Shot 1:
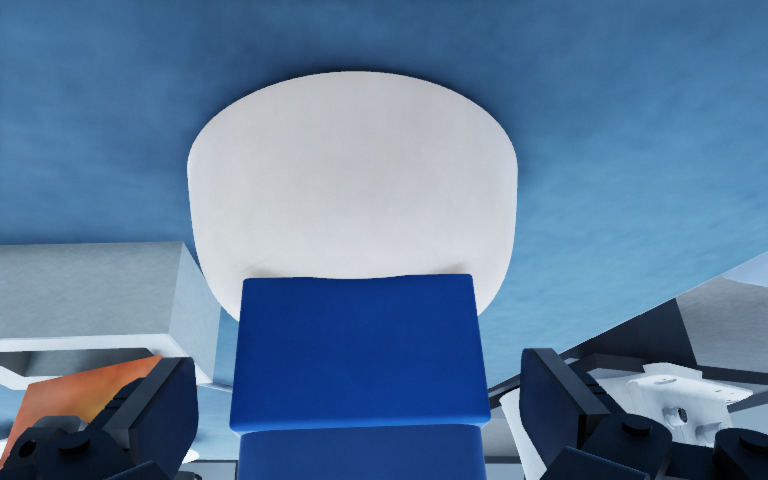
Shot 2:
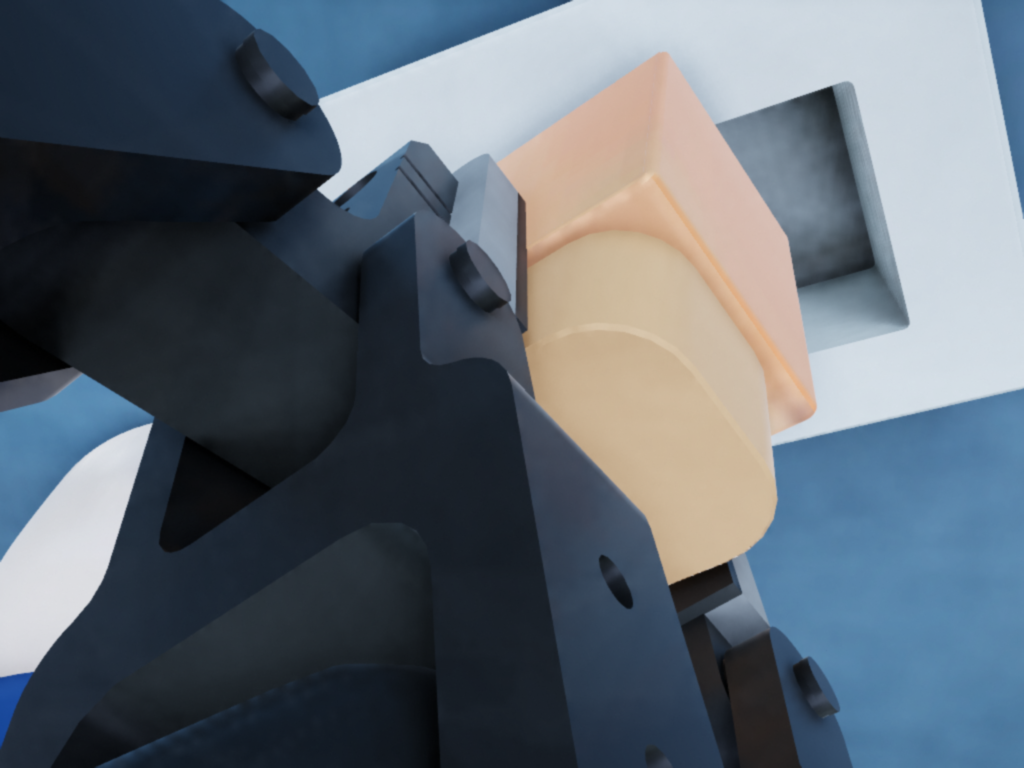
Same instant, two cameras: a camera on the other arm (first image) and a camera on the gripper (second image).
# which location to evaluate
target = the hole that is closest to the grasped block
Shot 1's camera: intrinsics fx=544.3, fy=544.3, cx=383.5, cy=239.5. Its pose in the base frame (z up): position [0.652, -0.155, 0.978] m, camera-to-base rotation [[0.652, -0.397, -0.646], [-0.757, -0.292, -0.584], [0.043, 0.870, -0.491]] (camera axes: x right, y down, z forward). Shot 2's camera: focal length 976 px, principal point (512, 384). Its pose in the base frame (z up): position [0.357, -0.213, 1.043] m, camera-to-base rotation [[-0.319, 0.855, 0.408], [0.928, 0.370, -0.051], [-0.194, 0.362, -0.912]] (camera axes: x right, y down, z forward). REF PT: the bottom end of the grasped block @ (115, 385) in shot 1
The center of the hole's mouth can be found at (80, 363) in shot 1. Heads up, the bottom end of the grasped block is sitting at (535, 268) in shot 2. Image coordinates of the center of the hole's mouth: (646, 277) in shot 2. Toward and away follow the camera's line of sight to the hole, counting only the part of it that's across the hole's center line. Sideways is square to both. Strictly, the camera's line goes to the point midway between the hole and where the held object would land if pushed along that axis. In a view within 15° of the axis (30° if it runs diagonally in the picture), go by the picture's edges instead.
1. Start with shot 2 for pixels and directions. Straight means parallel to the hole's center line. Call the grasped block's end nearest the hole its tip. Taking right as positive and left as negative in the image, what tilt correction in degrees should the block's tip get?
7°
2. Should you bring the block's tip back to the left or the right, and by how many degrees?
The right, 7°
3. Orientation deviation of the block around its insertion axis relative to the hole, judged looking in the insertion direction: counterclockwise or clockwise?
counterclockwise
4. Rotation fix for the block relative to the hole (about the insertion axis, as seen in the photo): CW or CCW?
CW
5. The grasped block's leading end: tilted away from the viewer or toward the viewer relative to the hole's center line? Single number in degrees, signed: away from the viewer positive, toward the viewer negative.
-11
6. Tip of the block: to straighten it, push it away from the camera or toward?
Away
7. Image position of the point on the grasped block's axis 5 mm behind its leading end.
(530, 285)
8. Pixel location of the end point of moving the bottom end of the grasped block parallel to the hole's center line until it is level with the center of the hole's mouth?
(544, 254)
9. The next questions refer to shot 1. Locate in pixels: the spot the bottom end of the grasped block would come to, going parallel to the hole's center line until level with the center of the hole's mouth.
(119, 367)
